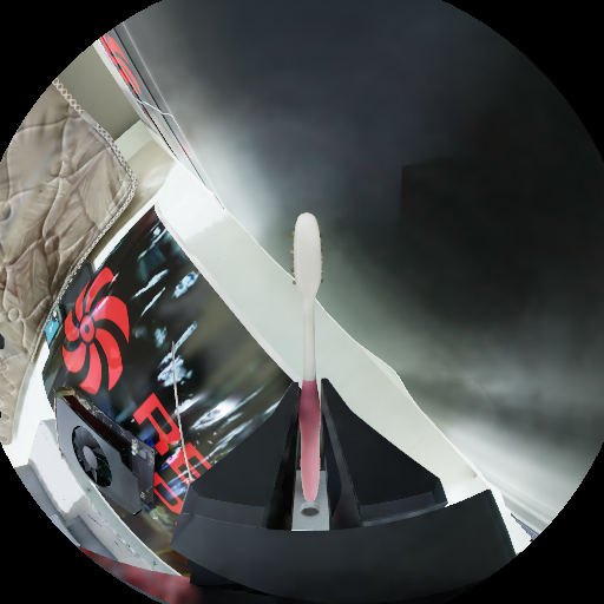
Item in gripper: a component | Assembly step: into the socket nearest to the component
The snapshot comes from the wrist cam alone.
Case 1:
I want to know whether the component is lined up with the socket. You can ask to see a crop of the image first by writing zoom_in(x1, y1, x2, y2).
zoom_in(250, 420, 370, 540)
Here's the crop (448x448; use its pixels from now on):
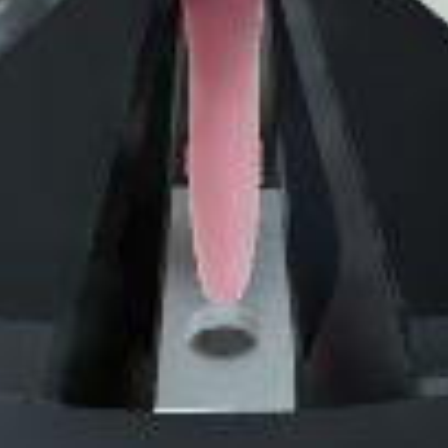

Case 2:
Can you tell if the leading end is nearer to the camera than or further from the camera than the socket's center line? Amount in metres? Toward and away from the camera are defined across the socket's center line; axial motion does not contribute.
further, 0.0070 m

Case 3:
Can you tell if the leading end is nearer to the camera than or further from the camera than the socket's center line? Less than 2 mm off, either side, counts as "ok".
further

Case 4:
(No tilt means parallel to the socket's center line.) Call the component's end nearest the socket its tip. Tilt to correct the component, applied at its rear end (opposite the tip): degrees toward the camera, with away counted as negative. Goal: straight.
3.1°

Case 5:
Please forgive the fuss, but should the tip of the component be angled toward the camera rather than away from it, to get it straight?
No
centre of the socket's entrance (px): (222, 331)
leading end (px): (224, 300)
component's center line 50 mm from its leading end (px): (223, 154)
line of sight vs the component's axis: 30.3°
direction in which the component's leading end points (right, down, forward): [0.02, 0.98, 0.18]
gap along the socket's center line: 0.0014 m
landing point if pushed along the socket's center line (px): (224, 302)
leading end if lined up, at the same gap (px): (222, 328)
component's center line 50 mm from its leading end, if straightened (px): (222, 166)
